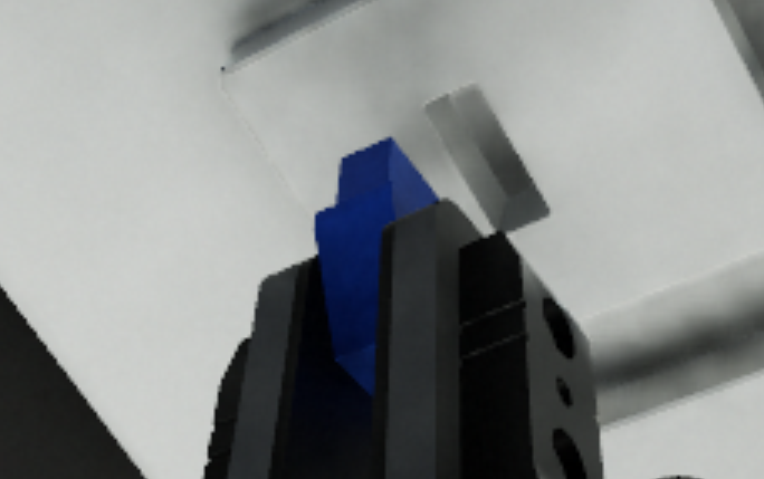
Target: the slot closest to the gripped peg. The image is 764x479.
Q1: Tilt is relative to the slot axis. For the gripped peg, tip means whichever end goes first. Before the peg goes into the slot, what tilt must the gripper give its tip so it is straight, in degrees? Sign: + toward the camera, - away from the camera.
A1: -12.3°

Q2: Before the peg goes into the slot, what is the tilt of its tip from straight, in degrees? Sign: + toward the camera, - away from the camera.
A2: +12.3°

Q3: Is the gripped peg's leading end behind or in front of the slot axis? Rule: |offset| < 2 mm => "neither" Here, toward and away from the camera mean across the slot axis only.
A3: Behind

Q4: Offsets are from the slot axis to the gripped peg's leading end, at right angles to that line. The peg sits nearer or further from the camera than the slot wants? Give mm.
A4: Further, 2.8 mm.
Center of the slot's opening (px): [487, 161]
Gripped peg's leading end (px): [408, 200]
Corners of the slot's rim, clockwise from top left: [419, 106], [475, 81], [552, 214], [498, 237]
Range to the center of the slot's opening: 17.2 cm
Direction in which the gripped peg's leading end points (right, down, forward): [0.03, -0.67, 0.74]
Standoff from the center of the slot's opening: 10.2 mm
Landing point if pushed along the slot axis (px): [422, 161]
